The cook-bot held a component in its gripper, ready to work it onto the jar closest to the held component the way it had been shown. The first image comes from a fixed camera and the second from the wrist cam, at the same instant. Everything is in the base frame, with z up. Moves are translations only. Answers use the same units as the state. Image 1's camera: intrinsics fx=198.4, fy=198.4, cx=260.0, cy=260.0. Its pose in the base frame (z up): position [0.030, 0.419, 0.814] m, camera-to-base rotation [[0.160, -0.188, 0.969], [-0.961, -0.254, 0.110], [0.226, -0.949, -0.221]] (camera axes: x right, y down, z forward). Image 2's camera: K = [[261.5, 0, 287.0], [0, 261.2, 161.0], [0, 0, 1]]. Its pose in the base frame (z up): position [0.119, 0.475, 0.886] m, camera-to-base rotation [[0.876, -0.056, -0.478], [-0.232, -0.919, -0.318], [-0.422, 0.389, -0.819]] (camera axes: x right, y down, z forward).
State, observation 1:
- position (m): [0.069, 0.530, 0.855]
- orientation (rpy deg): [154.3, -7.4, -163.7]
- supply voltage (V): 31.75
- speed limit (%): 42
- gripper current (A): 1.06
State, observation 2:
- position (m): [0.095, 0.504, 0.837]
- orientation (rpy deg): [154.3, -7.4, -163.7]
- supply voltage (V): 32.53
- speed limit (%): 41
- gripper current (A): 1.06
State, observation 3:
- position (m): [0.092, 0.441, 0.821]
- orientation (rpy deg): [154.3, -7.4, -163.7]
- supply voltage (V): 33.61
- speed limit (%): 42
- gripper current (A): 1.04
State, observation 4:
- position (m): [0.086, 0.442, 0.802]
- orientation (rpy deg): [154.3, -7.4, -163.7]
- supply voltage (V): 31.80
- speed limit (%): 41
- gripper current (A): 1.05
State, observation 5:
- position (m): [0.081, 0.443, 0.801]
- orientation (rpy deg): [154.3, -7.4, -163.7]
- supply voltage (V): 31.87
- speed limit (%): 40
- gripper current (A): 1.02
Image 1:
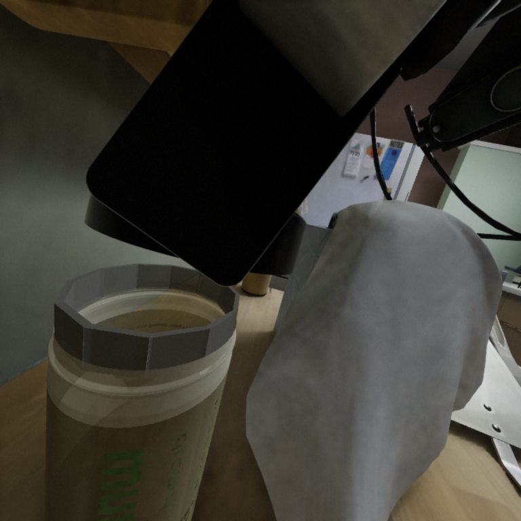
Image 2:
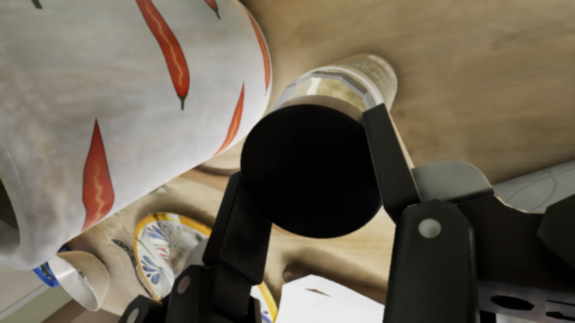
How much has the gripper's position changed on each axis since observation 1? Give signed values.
[0.012, -0.087, -0.054]

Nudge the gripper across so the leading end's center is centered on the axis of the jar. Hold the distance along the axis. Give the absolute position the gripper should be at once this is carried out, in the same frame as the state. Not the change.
[0.079, 0.452, 0.801]

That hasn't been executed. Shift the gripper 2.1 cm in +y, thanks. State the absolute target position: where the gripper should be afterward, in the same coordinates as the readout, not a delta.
[0.081, 0.464, 0.801]
